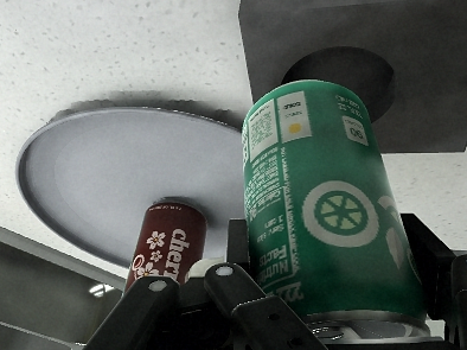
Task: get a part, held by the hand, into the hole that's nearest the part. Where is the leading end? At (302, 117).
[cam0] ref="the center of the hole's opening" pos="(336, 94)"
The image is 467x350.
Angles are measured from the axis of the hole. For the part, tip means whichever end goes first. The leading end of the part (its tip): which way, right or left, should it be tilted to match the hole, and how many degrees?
Right, 7.2°
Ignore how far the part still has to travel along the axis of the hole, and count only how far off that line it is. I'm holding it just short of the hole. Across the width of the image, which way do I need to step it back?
To the right.
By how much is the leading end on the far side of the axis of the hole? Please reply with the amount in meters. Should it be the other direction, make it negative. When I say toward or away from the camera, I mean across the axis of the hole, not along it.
-0.0068
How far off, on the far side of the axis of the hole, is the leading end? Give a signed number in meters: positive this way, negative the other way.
-0.0068
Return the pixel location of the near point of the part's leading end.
(299, 78)
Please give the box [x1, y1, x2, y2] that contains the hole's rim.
[279, 46, 397, 132]
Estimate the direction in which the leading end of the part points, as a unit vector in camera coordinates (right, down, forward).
[0.00, -0.76, 0.65]
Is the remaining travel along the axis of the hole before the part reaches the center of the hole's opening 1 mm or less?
No
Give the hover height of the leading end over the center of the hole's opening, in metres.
0.0225 m
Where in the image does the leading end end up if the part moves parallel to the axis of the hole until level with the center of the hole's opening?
(302, 85)
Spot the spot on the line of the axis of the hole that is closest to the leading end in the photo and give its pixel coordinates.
(338, 126)
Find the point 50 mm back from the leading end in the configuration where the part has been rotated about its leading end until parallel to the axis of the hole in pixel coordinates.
(300, 206)
